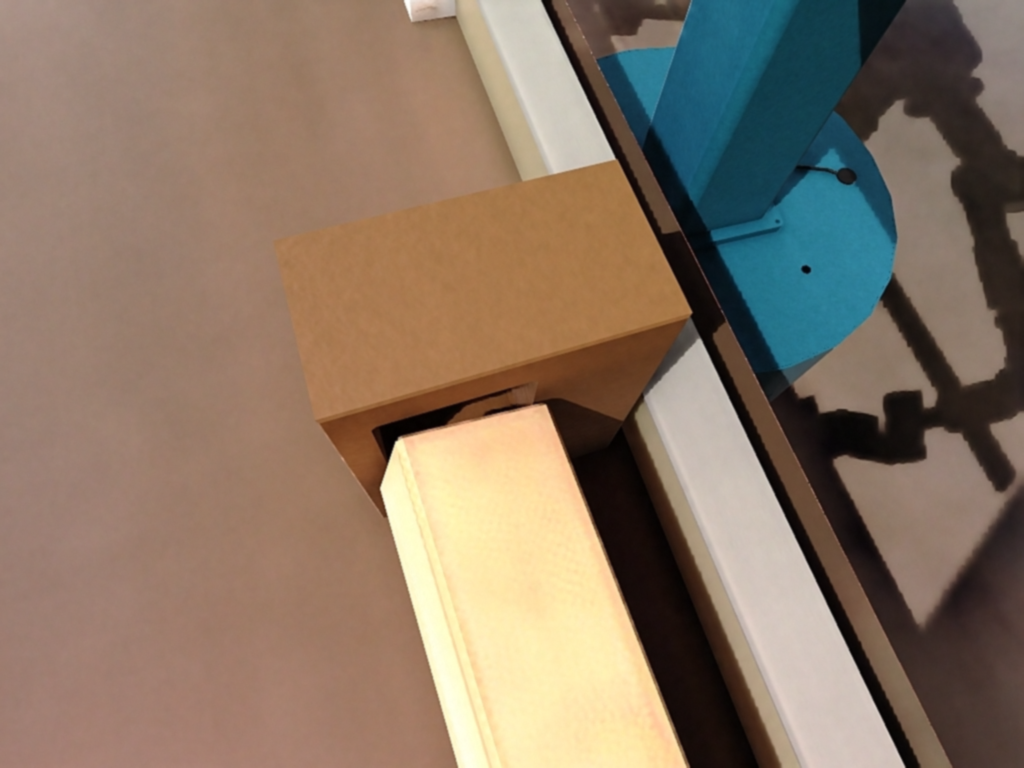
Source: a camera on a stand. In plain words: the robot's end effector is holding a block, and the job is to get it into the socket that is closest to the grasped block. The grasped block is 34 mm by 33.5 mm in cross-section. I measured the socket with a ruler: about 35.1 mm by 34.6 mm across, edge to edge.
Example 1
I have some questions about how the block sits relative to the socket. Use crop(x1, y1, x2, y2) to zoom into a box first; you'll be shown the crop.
crop(140, 148, 760, 768)
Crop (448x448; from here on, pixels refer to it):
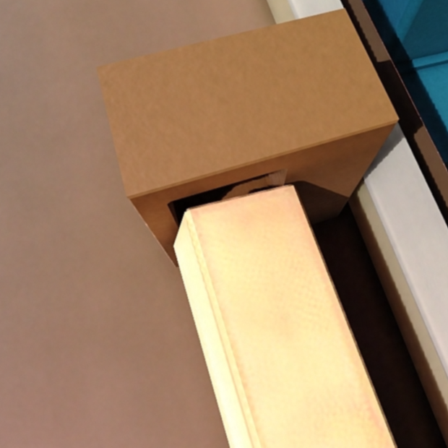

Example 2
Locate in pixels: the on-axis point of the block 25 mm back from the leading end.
x=256, y=293

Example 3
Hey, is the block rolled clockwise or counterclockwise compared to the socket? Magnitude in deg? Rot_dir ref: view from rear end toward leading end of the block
13° clockwise

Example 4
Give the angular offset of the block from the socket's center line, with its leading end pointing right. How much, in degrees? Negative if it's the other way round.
-1

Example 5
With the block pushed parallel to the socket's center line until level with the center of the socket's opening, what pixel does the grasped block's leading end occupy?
x=228, y=207

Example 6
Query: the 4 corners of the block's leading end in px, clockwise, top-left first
x=184, y=208, x=296, y=182, x=265, y=220, x=172, y=244

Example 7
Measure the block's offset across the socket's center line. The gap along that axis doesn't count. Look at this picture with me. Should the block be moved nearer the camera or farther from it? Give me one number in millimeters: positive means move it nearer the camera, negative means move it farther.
+2.0 mm

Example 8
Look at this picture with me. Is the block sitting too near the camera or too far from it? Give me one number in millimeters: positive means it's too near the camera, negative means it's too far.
-2.0 mm

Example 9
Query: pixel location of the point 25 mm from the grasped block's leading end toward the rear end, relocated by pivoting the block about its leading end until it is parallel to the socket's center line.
x=255, y=293

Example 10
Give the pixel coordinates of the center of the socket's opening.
x=230, y=204

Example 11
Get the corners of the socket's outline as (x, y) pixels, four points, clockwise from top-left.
x=166, y=202, x=288, y=167, x=279, y=206, x=182, y=236

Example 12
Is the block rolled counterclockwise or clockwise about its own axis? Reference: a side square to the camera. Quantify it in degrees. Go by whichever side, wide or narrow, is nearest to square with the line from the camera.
17° clockwise

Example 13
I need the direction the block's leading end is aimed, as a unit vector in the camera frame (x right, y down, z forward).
[-0.33, -0.88, 0.33]

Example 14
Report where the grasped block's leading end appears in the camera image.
x=230, y=215

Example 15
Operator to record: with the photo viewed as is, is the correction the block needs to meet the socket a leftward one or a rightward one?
Rightward

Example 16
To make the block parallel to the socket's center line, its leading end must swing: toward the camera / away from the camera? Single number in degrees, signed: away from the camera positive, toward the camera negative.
1

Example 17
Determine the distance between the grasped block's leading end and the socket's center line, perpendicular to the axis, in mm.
2.2
